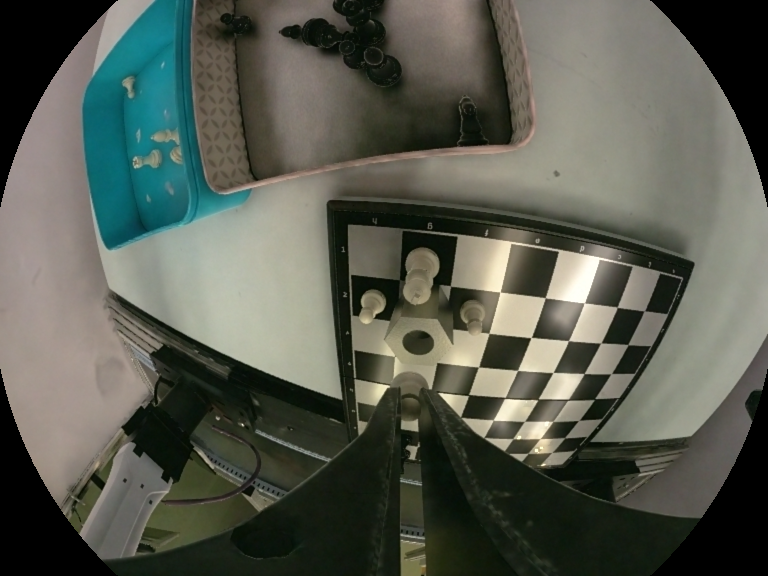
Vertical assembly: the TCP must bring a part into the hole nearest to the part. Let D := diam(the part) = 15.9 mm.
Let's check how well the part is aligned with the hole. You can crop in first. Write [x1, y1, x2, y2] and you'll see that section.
[350, 310, 530, 490]
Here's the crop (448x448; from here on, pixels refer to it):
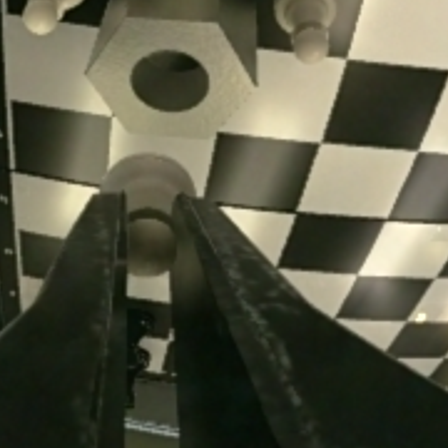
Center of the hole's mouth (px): (169, 82)
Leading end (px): (147, 196)
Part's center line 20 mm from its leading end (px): (146, 248)
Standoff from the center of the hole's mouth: 36.6 mm
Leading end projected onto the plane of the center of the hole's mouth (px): (170, 64)

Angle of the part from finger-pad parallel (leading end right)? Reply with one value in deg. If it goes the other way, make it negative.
3

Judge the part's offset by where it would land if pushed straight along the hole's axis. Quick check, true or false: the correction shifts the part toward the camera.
False

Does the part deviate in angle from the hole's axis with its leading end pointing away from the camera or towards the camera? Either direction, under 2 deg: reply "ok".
Away

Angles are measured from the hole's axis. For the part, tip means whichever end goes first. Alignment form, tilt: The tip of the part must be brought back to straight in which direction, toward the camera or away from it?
The tip must be brought back 28° toward the camera.

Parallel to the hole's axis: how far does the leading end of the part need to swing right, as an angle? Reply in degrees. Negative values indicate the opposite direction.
4
